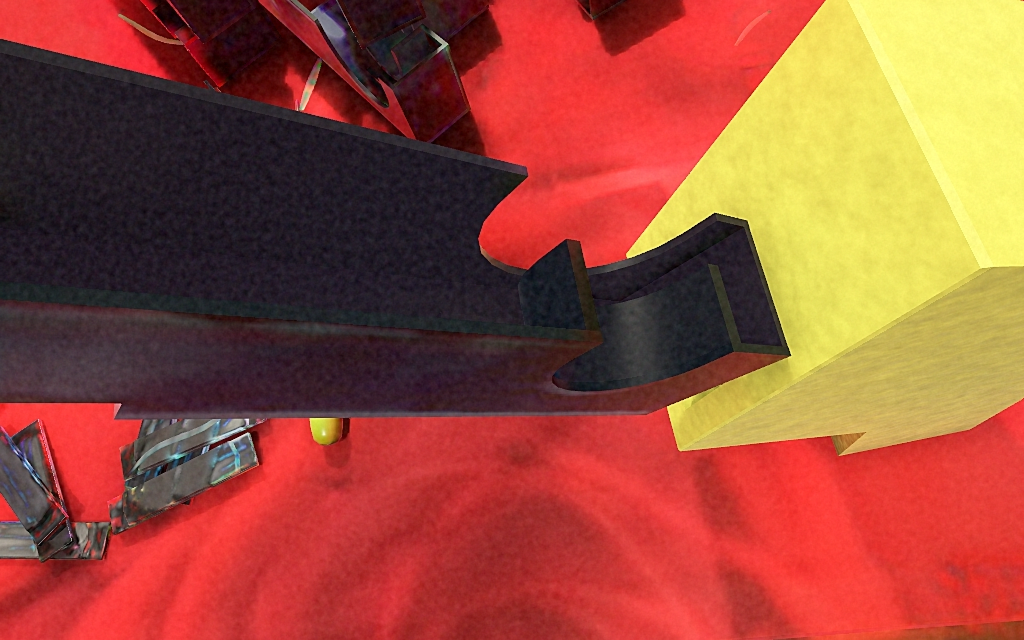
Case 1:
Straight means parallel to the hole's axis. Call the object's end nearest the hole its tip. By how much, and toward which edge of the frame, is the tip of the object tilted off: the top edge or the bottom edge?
5° toward the bottom edge

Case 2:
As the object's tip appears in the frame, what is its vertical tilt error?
Tip tilted down

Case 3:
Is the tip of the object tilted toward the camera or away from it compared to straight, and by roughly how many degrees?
Away from the camera, 17°

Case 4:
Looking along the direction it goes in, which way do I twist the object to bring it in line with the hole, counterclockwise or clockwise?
Twist it 3° counterclockwise.

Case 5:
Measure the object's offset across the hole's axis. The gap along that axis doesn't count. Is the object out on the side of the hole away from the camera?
No

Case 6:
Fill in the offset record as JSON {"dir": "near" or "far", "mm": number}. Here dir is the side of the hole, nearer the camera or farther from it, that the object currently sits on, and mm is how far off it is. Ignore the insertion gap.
{"dir": "near", "mm": 8.8}

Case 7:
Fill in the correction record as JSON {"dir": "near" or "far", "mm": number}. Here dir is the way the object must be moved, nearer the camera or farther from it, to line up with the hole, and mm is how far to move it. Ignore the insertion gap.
{"dir": "far", "mm": 8.8}
